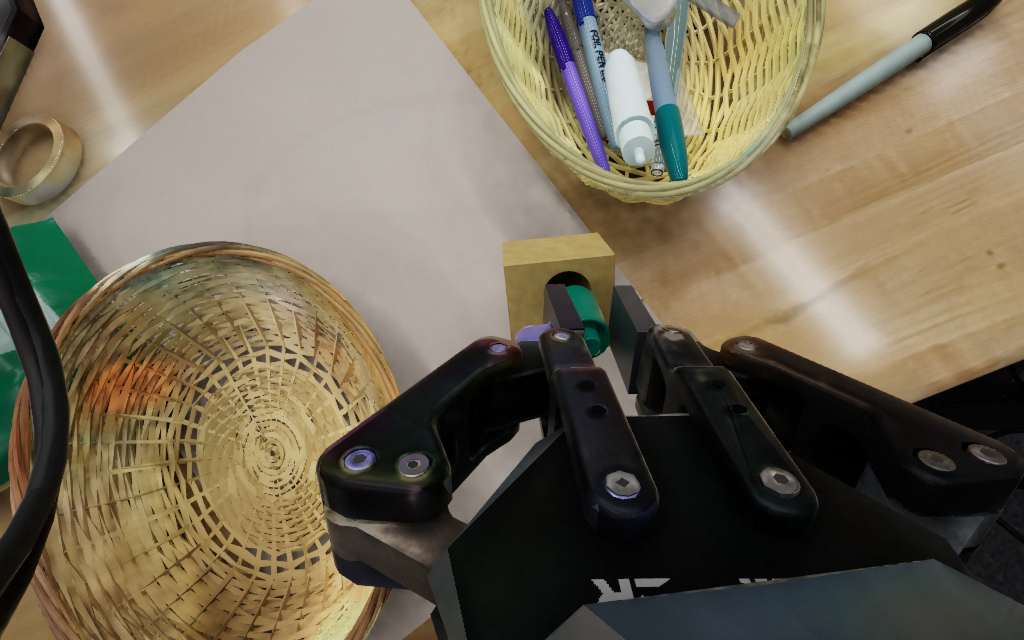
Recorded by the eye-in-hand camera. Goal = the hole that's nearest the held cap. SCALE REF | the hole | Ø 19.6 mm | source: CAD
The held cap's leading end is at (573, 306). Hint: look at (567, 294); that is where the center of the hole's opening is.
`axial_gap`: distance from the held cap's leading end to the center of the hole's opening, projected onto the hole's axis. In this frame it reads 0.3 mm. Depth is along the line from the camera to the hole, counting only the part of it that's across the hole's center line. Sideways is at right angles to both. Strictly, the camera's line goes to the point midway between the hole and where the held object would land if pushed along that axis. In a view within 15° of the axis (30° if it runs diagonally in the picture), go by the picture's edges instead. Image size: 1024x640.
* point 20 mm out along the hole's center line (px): (575, 314)
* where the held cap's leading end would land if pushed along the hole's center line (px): (573, 306)
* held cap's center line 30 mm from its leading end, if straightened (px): (586, 340)
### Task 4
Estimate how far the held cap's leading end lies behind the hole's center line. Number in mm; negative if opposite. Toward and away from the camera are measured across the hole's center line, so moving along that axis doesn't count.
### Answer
6.2
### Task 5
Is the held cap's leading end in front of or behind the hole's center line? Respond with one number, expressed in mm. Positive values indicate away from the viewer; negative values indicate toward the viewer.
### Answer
6.2
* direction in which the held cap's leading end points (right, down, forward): [-0.04, -0.41, 0.91]
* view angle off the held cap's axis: 25°
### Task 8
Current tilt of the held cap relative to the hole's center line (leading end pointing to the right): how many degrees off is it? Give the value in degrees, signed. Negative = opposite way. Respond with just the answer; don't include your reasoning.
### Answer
-1
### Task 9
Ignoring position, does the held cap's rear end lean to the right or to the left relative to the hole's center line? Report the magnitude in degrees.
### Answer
right, 1°
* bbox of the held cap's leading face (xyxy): [551, 285, 596, 327]
